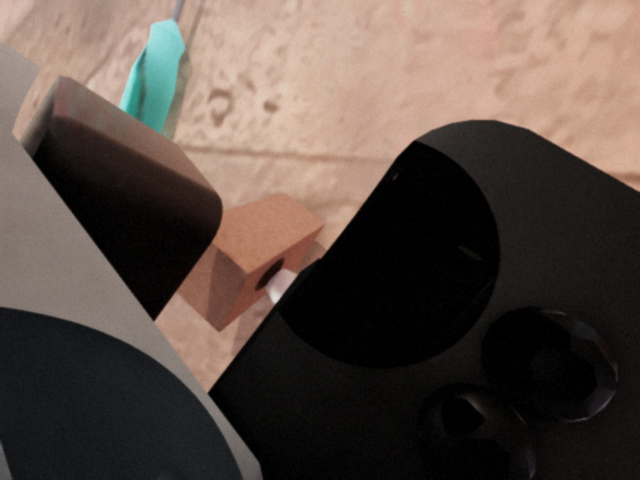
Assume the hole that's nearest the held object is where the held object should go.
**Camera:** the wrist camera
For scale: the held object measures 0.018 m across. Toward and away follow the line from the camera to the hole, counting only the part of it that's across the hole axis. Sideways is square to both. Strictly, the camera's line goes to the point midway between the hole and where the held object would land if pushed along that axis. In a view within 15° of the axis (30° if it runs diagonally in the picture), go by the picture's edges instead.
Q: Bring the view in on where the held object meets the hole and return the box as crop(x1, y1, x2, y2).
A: crop(210, 220, 310, 320)
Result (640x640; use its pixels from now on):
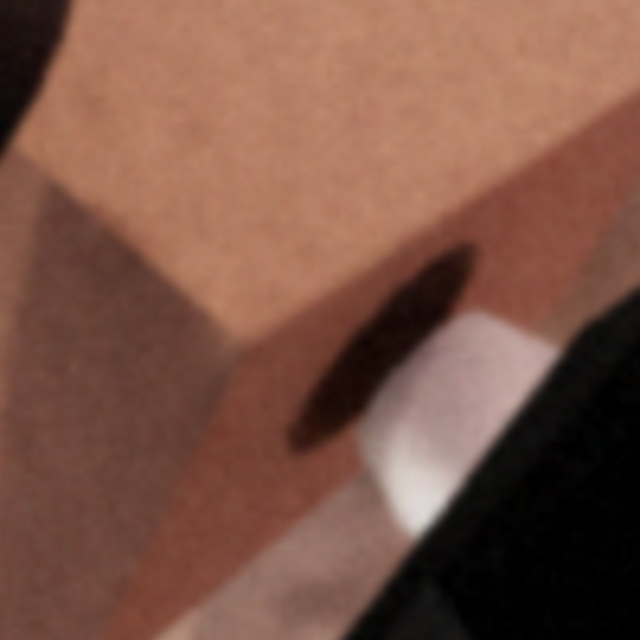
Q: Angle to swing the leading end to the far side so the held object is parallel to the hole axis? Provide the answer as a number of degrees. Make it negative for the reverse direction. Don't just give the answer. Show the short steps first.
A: If it were straight, the held object would be seen about 79° from end-on
It's seen about 72° from end-on
Its rear end leans 79 - 72 = 7° to the near side, so its leading end points to the far side
Final answer: -7
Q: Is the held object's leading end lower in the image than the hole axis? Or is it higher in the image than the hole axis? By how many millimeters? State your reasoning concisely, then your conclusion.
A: Leading end at (424, 381), hole at (386, 349)
Gap along the axis ≈ 4.0 mm
Pushed straight in, it lands at (386, 348)
Its miss has a component of 0.3 px toward the top of the picture
Scale that way ≈ 13.16 px/mm
Offset = 0.3 / 13.16 = 0.0 mm
Final answer: 0.0 mm
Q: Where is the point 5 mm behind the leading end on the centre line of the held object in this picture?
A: (469, 423)
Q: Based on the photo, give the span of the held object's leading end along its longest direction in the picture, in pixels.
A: 193
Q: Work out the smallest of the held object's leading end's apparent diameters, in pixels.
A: 58
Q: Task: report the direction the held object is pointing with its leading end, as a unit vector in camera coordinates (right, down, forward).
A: [-0.75, -0.60, 0.28]
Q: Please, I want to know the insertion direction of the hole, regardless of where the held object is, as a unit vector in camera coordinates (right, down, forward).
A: [-0.78, -0.61, 0.15]
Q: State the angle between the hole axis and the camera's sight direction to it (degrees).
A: 77
